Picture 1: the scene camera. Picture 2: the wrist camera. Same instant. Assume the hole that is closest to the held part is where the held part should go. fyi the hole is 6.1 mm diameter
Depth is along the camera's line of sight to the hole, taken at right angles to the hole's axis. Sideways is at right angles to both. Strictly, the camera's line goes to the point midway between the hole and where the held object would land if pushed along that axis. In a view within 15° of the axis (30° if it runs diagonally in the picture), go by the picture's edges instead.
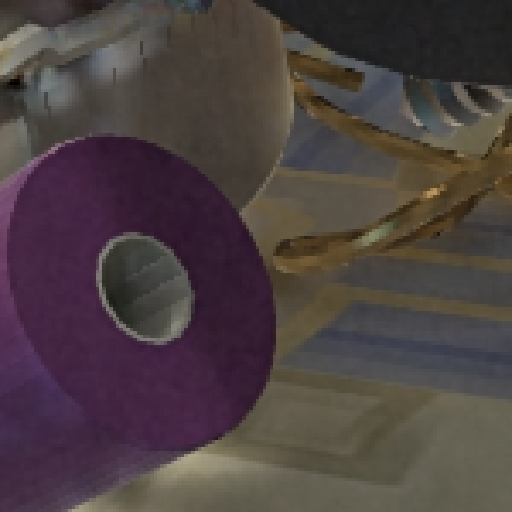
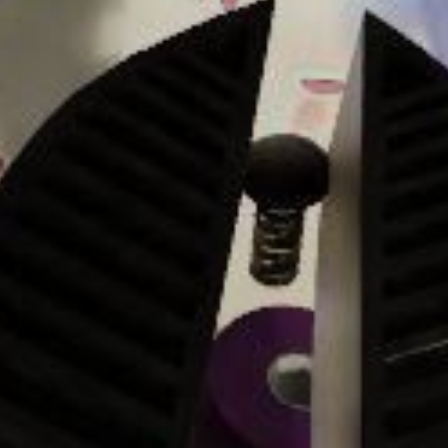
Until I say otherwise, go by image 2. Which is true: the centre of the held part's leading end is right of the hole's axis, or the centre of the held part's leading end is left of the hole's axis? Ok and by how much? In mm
6 mm left
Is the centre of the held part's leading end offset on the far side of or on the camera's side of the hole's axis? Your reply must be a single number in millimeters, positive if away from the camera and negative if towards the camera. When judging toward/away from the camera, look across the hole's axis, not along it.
-5
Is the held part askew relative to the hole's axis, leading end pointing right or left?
Right
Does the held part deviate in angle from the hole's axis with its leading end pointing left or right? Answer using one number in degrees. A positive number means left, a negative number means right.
-11
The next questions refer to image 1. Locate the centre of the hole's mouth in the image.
[145, 288]
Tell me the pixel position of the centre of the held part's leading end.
[400, 113]
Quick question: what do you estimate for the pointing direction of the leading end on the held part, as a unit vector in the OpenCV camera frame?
[-0.62, 0.31, 0.72]
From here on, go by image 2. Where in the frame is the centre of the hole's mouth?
[300, 381]
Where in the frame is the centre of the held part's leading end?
[272, 284]
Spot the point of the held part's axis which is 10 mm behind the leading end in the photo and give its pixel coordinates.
[281, 205]
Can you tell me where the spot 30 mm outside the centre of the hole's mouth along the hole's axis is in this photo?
[394, 171]
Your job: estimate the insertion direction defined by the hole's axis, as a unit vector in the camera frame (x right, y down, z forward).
[-0.33, 0.77, 0.55]
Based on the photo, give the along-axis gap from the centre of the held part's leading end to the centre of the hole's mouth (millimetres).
16
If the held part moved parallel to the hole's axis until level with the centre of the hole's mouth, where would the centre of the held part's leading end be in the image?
[227, 391]
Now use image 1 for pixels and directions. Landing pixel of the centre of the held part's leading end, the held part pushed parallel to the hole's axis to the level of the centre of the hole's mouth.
[217, 220]
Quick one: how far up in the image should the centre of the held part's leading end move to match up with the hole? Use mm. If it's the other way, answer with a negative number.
-1
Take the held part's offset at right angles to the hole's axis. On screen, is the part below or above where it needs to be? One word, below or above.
above
